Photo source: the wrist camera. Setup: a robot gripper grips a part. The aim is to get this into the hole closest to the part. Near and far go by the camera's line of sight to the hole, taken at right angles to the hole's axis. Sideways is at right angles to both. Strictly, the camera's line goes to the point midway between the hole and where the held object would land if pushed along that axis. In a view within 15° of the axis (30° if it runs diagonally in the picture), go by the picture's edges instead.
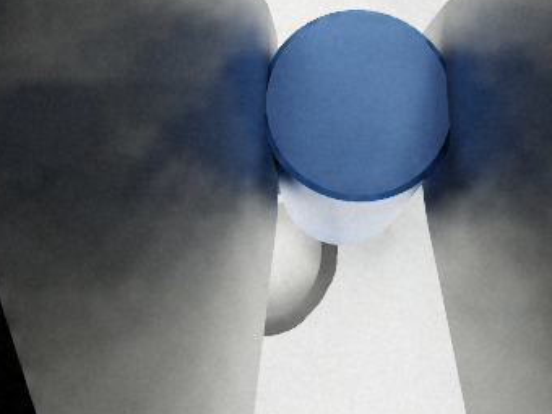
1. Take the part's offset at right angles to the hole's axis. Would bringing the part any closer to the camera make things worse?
Yes
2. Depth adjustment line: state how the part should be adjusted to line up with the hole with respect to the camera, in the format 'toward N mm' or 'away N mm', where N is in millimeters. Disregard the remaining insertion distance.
away 9 mm
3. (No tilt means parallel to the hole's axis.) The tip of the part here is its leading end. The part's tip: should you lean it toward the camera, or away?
toward
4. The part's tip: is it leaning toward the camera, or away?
away
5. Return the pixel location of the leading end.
[343, 183]
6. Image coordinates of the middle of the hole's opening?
[261, 254]
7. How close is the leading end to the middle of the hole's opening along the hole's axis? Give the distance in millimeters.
6 mm
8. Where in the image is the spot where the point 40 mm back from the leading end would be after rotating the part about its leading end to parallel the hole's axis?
[203, 102]
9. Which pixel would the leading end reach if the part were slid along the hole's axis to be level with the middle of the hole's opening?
[356, 191]
